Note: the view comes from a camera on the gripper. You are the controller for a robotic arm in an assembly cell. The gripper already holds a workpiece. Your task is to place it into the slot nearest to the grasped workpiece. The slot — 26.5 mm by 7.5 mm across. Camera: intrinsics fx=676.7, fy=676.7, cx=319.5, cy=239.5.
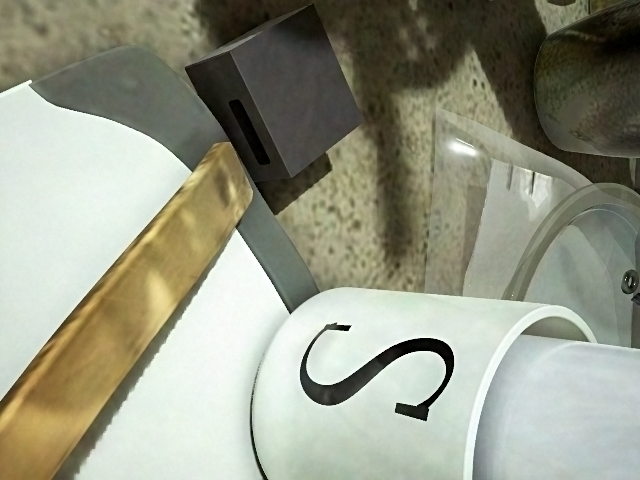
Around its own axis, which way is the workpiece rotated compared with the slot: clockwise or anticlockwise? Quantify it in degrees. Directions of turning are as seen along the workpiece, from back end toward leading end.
clockwise, 6°
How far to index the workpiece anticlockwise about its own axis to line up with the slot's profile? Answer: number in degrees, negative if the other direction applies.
6
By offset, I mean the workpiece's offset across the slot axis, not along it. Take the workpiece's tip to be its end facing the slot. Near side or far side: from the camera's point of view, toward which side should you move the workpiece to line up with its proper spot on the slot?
Near side
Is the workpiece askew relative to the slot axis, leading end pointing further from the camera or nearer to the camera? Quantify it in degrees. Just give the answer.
further, 24°
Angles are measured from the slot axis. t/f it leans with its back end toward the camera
true
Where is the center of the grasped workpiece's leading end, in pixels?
(236,168)
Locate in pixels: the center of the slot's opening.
(249,132)
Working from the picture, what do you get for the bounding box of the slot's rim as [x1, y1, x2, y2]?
[227, 98, 271, 165]
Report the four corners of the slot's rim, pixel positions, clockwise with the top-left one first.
(227,101), (239,98), (271,163), (259,165)
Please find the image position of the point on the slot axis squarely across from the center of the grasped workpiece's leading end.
(228,147)
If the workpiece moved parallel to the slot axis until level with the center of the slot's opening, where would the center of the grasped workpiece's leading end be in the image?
(257,153)
